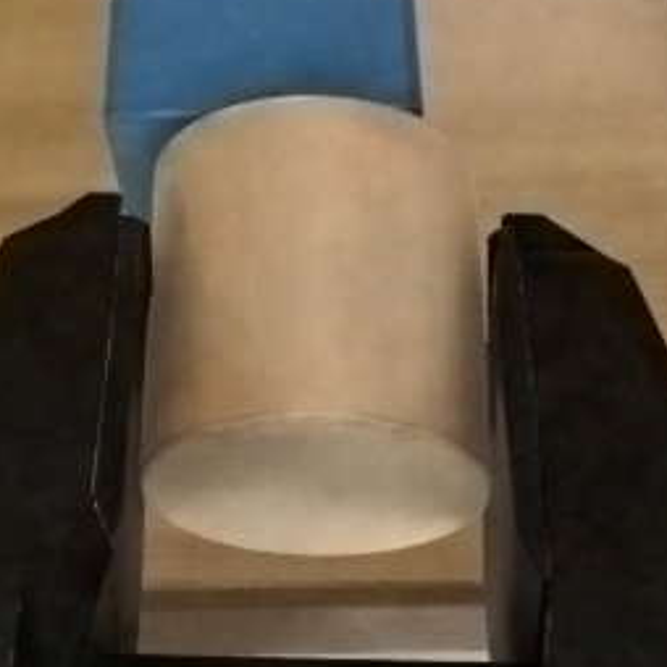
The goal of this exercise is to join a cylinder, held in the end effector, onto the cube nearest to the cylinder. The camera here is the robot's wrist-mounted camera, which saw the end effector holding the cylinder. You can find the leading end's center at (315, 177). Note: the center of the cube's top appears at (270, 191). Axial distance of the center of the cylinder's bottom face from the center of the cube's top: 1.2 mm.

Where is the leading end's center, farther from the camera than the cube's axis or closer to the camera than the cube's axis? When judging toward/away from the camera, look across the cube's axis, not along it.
closer

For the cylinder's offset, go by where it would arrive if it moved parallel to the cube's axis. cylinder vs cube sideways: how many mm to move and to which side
4.1 mm, left

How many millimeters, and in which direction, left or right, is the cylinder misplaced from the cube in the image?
4.1 mm, right

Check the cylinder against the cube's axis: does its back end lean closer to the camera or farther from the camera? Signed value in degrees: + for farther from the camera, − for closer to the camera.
0

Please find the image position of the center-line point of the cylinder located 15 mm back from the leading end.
(314, 332)

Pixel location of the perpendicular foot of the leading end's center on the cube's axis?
(270, 202)

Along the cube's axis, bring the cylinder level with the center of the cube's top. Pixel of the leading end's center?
(315, 166)
